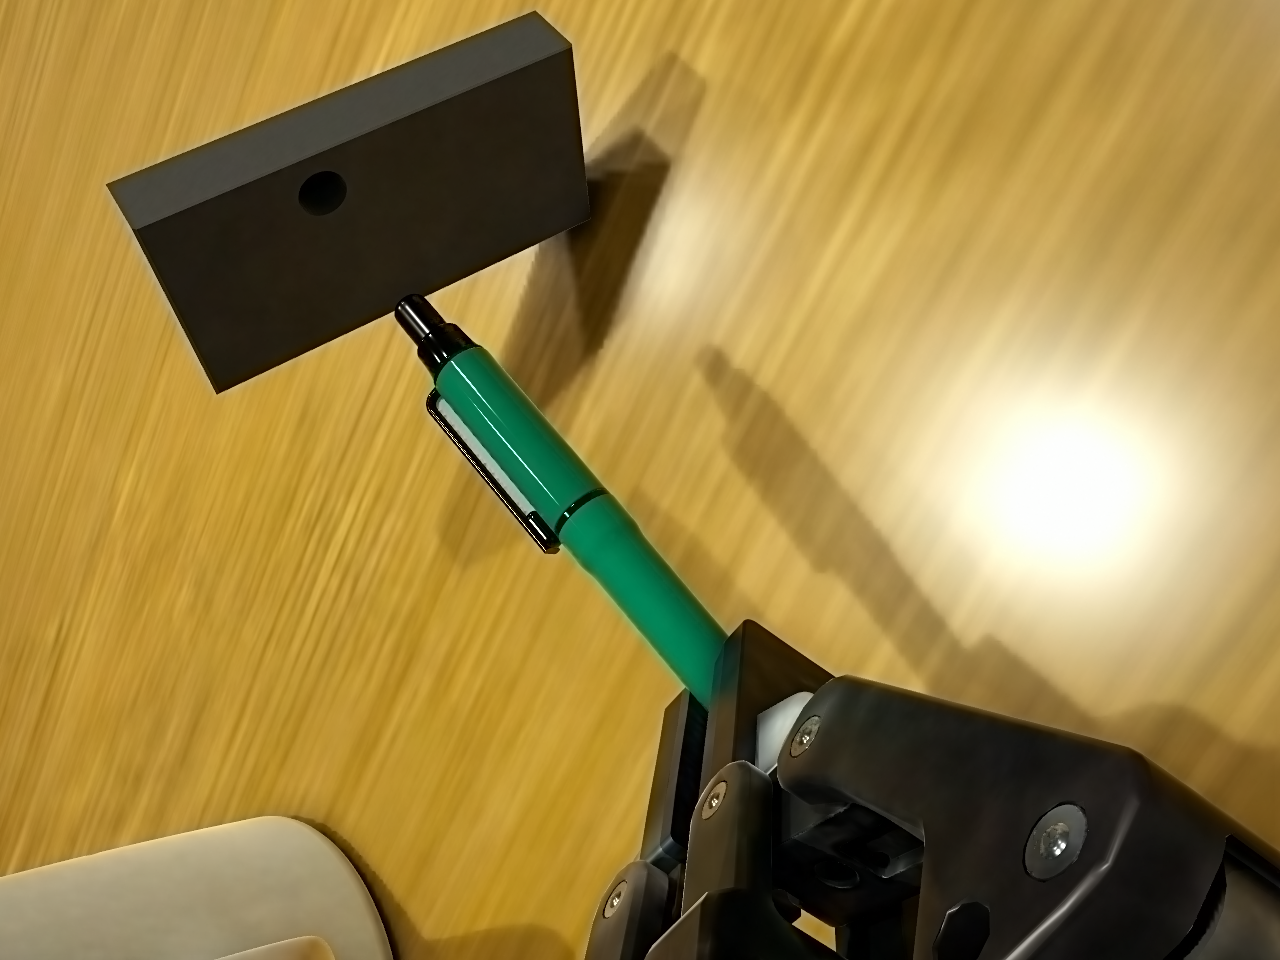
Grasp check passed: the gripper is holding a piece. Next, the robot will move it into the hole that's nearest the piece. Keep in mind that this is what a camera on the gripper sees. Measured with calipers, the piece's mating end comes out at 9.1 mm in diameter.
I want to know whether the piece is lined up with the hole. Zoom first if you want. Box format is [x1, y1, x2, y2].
[240, 120, 550, 430]
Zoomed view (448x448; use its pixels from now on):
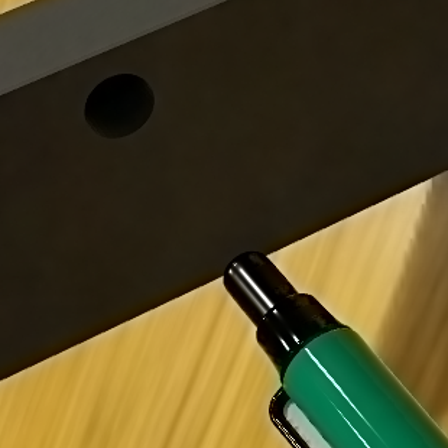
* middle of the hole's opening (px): (119, 106)
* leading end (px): (239, 265)
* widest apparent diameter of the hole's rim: 74 px
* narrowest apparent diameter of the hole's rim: 60 px
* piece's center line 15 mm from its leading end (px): (306, 344)
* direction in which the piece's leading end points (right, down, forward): [-0.62, -0.70, 0.36]
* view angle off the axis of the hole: 40 degrees
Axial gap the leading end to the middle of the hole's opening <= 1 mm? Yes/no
no
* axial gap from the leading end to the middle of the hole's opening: 29.8 mm
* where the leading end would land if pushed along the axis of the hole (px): (141, 135)
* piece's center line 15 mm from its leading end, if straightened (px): (294, 337)
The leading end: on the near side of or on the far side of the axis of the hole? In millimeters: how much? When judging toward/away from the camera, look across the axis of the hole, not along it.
6.1 mm to the far side
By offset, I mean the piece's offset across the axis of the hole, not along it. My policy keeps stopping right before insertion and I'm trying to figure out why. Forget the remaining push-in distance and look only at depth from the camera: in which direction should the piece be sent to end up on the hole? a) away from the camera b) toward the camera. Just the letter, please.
b
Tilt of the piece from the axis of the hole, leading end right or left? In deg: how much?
3 degrees left
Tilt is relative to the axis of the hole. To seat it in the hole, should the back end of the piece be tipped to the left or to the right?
left
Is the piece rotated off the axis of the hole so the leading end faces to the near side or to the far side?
near side
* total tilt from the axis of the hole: 10 degrees
